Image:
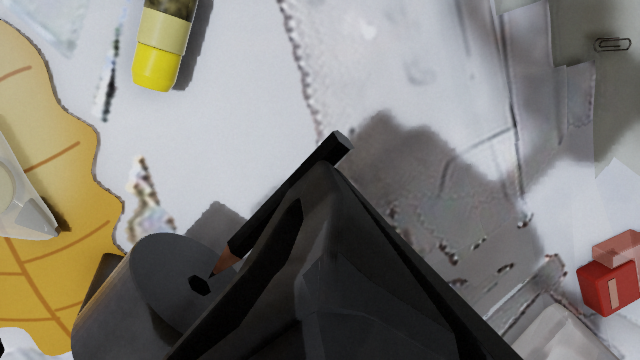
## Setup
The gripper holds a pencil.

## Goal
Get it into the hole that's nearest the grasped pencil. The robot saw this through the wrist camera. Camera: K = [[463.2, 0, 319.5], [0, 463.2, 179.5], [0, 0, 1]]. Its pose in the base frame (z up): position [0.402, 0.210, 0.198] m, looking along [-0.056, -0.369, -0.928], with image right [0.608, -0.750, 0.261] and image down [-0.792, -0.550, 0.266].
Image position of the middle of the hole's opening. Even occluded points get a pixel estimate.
[199, 285]
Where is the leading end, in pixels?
[208, 279]
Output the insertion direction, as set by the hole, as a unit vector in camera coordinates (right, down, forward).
[-0.65, 0.72, 0.24]
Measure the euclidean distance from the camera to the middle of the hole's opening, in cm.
15.5 cm
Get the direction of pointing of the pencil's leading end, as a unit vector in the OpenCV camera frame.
[-0.65, 0.66, 0.38]
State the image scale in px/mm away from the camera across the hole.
1.8
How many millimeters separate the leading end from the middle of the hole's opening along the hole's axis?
3 mm
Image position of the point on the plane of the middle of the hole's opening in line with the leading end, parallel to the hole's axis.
[203, 284]
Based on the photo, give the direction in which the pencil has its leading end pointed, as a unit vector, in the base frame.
[-0.94, -0.01, -0.34]
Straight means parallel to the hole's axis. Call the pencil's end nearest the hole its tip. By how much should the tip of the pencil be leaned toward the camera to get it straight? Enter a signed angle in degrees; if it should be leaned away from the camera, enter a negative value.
8°
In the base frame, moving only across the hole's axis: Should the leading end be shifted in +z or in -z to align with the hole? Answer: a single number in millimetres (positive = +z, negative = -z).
1
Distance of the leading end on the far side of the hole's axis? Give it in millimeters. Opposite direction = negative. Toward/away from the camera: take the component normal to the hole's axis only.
2
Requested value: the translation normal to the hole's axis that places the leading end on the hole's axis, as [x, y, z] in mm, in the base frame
[-0.3, 1.3, 1.3]
